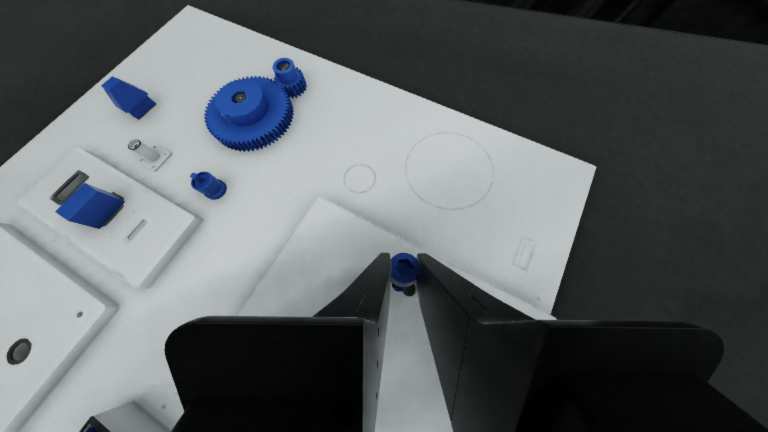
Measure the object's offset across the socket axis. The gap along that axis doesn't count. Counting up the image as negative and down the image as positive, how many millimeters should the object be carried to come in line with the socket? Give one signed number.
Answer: +1.6 mm
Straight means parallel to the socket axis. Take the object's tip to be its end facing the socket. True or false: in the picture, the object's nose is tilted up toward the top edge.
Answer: False
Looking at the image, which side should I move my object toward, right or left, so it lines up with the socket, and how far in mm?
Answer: Right, 5.8 mm
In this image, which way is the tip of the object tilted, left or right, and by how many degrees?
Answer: Left, 3 degrees
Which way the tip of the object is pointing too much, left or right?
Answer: It points too much to the left.
